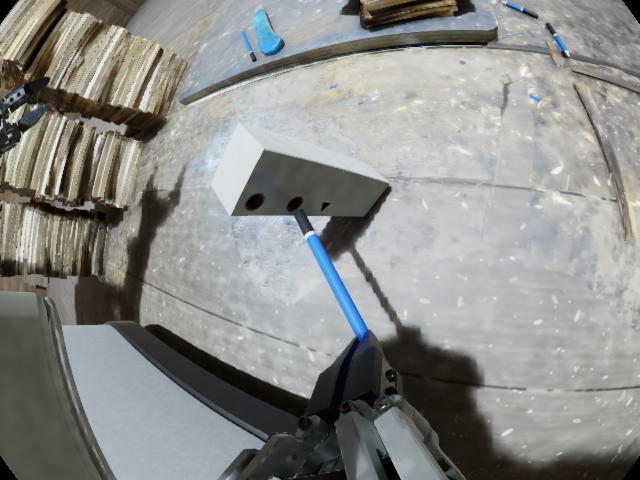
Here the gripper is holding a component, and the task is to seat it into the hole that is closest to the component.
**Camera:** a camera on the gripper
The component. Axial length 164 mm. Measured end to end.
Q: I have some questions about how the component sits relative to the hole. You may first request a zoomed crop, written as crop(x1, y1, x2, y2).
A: crop(250, 150, 350, 250)
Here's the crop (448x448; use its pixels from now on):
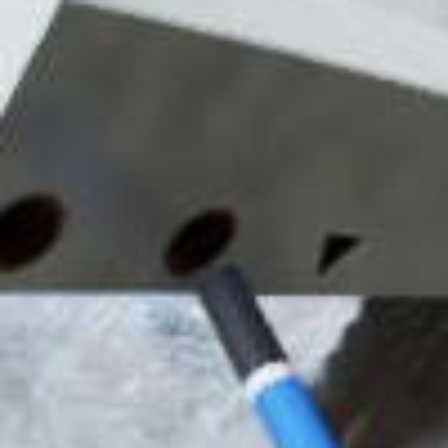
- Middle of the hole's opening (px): [200, 242]
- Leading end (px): [214, 275]
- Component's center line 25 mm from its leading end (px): [284, 408]
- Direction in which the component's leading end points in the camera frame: [-0.42, -0.78, 0.47]
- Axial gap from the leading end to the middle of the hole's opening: 2.0 mm
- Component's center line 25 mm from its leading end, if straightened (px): [316, 393]
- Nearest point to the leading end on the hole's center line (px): [208, 251]
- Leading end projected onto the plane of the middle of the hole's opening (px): [206, 266]
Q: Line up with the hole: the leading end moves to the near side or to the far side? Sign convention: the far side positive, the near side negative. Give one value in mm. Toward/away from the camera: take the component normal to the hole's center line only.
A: -6.0
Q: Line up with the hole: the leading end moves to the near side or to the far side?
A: Near side
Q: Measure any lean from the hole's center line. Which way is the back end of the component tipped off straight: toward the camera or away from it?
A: The back end is tipped toward the camera.
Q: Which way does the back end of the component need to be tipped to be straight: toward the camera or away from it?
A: The back end needs to be tipped away from the camera.
